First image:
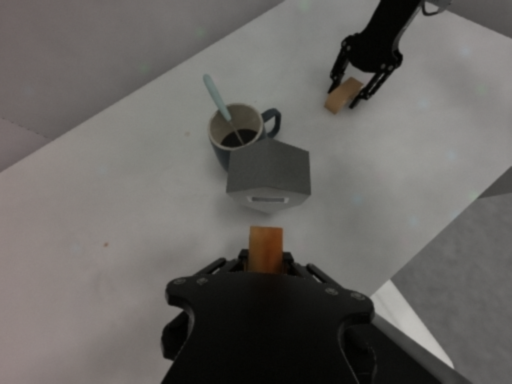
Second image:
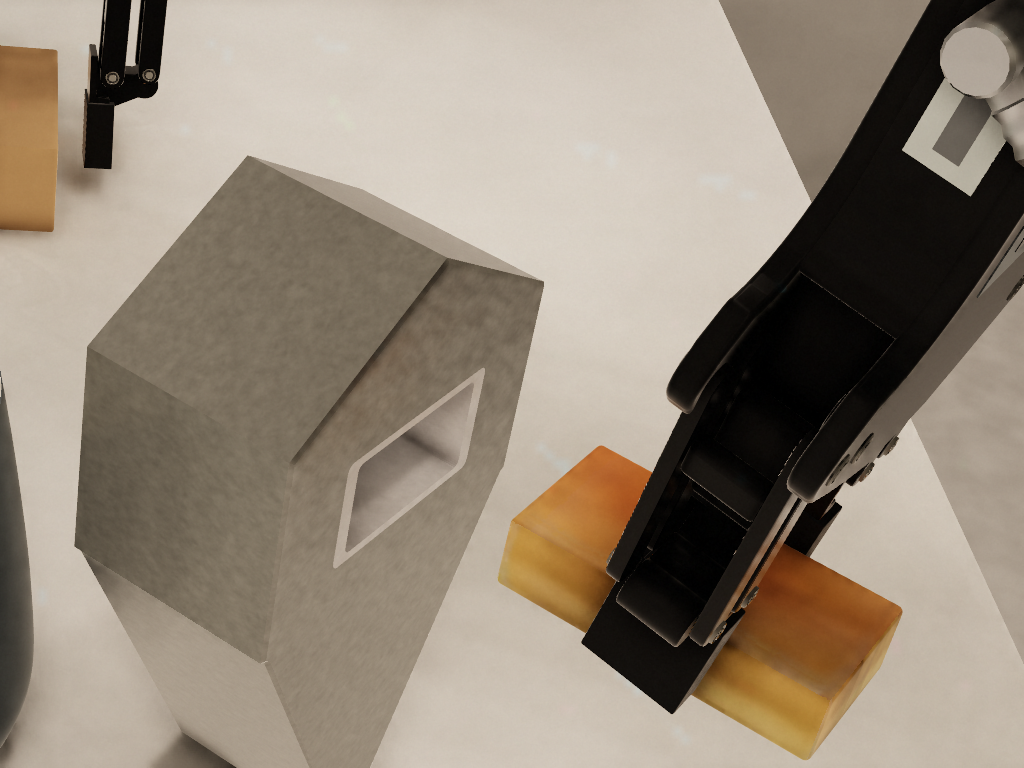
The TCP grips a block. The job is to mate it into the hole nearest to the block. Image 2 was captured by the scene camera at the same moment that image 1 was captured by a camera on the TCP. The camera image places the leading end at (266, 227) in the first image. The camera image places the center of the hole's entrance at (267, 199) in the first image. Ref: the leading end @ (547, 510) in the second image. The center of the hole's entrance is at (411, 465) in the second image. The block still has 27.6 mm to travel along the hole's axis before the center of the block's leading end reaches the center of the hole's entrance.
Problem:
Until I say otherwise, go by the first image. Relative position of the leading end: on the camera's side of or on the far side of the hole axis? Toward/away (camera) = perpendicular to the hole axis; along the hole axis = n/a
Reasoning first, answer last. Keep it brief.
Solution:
The first image: leading end at (266, 227), hole at (267, 199)
The second image: leading end at (547, 510), hole at (411, 465)
Let g be the gap along the axis, d the offset away from the first image's camera, and s the offset to the right in the first image
s ≈ -0.3 mm
In the first image it looks 25.4 mm out along the axis: 0.97 g + 0.23 d = 25.4
In the second image it looks -4.8 mm across the axis (down is positive): 0.76 d - 0.65 s = -4.8
Solving: g = 27.7 mm, d = -6.6 mm
Answer: Camera's side
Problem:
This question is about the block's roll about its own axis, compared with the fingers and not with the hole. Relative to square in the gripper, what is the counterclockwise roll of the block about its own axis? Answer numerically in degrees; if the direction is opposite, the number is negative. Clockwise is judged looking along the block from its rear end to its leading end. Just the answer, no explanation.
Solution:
1
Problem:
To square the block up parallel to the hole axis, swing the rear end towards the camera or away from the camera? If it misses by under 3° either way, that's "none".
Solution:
none
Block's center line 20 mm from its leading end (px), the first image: (265, 250)
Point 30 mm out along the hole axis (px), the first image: (266, 230)
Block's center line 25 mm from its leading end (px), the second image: (673, 581)
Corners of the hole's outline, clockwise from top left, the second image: (359, 466), (475, 379), (457, 465), (344, 555)
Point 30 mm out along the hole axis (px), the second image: (552, 545)
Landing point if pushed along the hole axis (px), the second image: (416, 437)
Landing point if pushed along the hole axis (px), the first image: (267, 198)
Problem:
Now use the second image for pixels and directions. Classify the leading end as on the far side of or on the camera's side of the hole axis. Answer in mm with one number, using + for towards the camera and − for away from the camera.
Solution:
4.4
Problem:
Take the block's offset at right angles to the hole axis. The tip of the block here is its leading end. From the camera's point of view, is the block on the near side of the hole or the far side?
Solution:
The near side.
